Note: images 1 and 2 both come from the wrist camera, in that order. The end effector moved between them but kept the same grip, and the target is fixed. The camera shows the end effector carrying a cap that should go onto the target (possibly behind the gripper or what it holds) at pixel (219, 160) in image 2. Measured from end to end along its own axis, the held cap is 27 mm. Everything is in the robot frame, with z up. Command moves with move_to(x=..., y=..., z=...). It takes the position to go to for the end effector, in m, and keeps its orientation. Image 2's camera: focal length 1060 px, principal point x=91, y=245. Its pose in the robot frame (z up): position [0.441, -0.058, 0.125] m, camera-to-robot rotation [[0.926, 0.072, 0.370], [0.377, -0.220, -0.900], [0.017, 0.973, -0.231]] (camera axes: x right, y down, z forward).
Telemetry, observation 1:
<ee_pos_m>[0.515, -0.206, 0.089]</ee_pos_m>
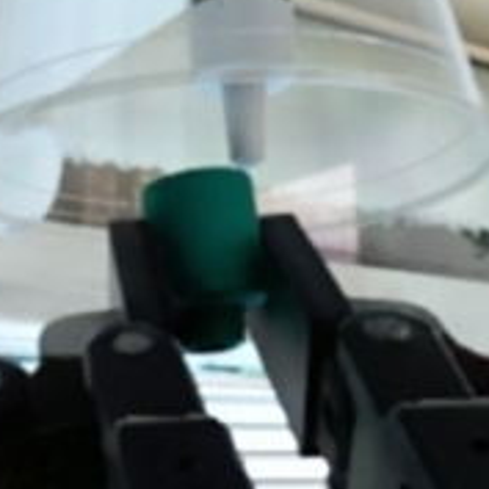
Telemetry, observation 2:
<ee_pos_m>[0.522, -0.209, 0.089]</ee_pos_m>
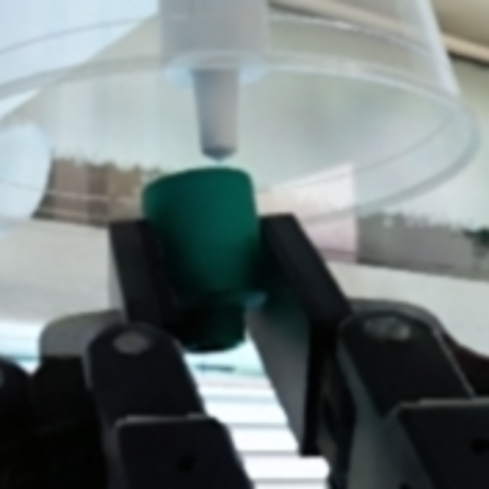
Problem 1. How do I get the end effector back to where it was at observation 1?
move_to(x=0.515, y=-0.206, z=0.089)
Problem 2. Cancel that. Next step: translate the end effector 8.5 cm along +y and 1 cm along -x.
move_to(x=0.512, y=-0.124, z=0.089)
